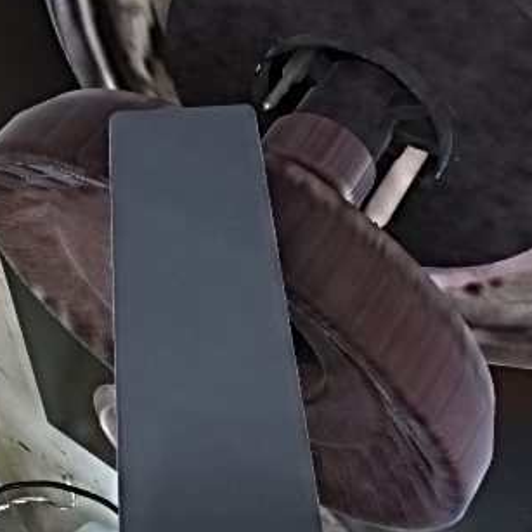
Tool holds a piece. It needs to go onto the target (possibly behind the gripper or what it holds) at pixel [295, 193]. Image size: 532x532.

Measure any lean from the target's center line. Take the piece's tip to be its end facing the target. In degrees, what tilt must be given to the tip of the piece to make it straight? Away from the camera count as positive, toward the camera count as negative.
+4°

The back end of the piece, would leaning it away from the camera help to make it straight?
No
